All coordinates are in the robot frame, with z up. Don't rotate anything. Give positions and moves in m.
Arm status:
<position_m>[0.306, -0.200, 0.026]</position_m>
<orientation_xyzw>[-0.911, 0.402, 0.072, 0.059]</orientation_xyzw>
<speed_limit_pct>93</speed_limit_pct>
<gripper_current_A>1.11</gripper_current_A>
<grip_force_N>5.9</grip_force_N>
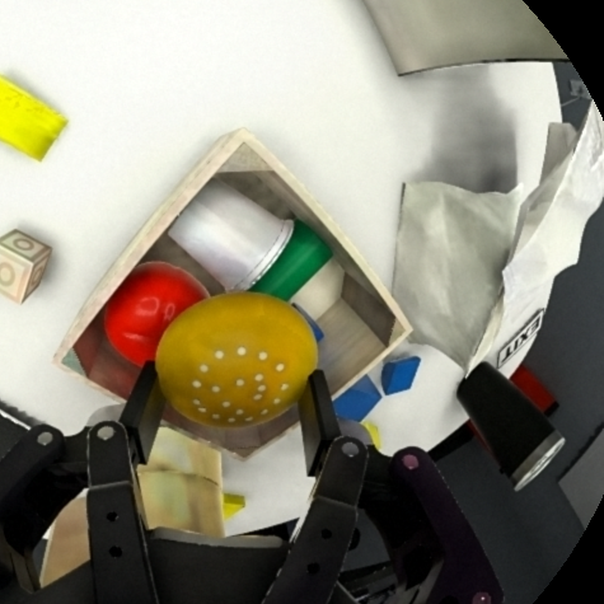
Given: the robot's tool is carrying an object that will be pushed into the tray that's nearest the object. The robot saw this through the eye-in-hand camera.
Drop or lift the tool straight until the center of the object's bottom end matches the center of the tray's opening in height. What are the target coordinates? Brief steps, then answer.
Now at [0.306, -0.200, 0.026]
Move by [0.000, 0.000, -0.007]
x: 0.306 + 0.000 = 0.306
y: -0.200 + 0.000 = -0.200
z: 0.026 - 0.007 = 0.019
Final answer: [0.306, -0.200, 0.019]

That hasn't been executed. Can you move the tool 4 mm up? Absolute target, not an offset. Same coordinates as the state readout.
[0.306, -0.200, 0.030]
